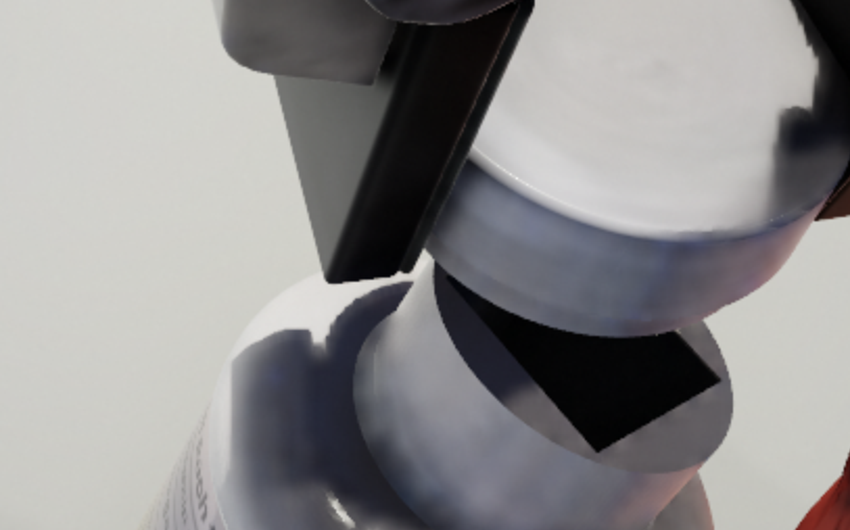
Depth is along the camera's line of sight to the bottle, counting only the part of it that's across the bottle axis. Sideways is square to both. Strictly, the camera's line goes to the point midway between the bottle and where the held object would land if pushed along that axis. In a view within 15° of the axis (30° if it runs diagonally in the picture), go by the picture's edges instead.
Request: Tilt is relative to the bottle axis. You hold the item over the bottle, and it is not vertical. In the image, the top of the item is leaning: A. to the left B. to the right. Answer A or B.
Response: A

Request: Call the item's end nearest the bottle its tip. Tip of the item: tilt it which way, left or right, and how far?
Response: 7.4° to the left

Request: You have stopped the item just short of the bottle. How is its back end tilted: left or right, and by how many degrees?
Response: Left, 7.4°

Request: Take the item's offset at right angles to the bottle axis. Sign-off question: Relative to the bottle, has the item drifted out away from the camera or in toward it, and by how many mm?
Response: Out away from the camera, 2.0 mm

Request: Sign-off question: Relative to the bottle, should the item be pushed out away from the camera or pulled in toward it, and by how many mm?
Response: In toward the camera, 2.0 mm

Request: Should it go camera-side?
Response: Yes.

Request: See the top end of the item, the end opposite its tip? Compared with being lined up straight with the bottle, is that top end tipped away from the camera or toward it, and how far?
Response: Toward the camera, 15.4 degrees.

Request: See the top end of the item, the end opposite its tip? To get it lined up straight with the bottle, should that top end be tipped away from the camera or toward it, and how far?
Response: Away from the camera, 15.4 degrees.

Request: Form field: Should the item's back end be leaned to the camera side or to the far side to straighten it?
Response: The back end should be leaned 15.4° to the far side.

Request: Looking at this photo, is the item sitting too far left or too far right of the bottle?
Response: It's sitting too far left.
